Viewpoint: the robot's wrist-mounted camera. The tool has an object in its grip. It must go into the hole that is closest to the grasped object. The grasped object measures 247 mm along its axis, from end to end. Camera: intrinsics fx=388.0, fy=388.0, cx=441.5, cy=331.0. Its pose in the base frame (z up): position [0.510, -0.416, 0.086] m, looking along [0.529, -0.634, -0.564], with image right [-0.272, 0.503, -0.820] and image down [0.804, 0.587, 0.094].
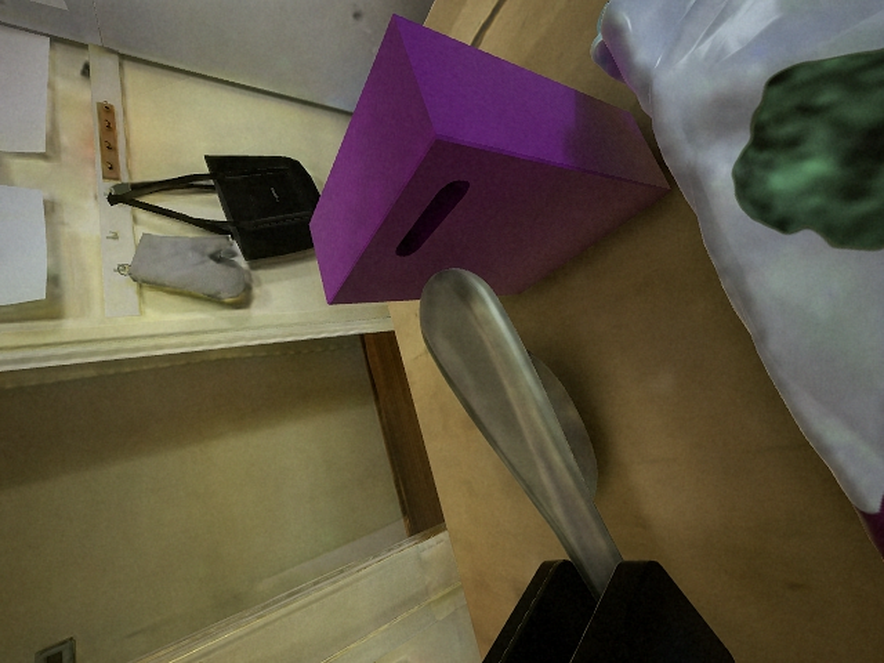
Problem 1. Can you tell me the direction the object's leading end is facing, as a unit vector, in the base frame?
[-0.42, -0.89, 0.18]
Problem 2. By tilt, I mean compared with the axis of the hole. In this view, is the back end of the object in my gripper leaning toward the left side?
No
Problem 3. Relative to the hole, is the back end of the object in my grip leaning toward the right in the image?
Yes
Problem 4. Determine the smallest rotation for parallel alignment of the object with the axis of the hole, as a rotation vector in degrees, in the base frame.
[9, -5, -7]
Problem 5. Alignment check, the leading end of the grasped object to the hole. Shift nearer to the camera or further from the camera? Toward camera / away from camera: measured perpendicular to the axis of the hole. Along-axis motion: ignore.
Nearer
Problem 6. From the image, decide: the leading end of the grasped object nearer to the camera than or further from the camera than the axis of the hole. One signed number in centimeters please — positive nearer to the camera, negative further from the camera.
-0.9
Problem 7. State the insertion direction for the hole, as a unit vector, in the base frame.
[-0.53, -0.85, 0.00]
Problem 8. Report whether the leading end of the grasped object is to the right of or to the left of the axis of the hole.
Left
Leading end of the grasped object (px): (431, 279)
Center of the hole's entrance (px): (428, 223)
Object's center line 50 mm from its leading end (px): (550, 483)
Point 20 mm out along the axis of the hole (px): (455, 308)
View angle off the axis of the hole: 59.6 degrees
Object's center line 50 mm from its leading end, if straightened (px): (501, 505)
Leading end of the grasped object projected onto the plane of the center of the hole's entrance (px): (421, 247)
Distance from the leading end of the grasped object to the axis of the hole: 1.0 cm
